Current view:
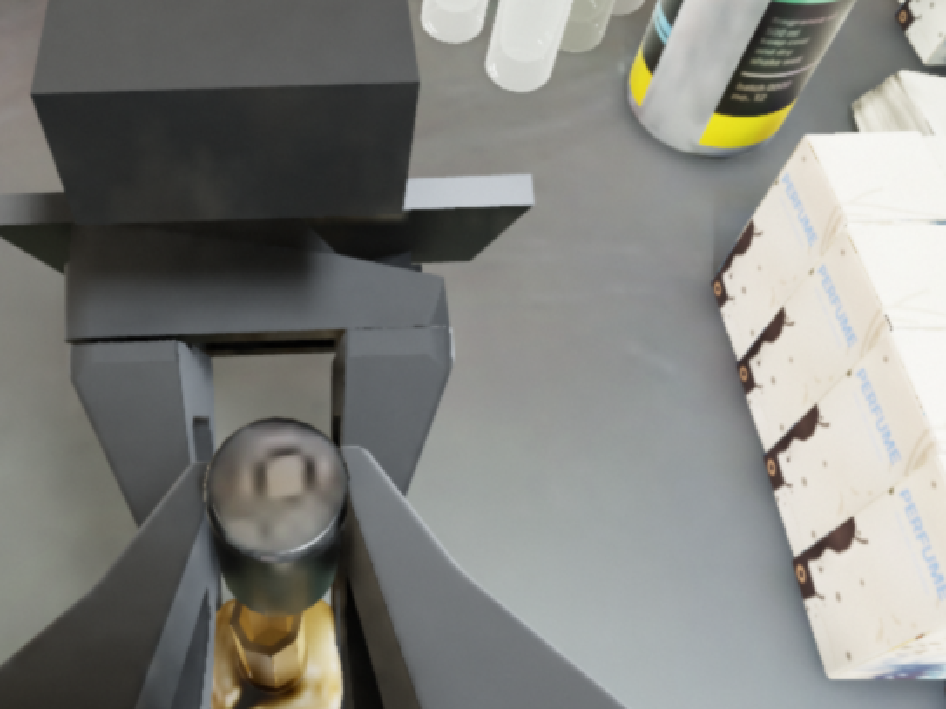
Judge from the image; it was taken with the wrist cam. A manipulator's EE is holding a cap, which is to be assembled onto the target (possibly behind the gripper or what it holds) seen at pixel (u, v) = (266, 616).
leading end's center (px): (279, 555)
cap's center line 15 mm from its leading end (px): (278, 523)
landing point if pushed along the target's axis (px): (284, 619)

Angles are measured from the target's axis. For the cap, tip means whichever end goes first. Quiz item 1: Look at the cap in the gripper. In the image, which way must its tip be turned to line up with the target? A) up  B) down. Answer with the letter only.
B

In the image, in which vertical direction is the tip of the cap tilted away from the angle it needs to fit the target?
Up
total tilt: 3°
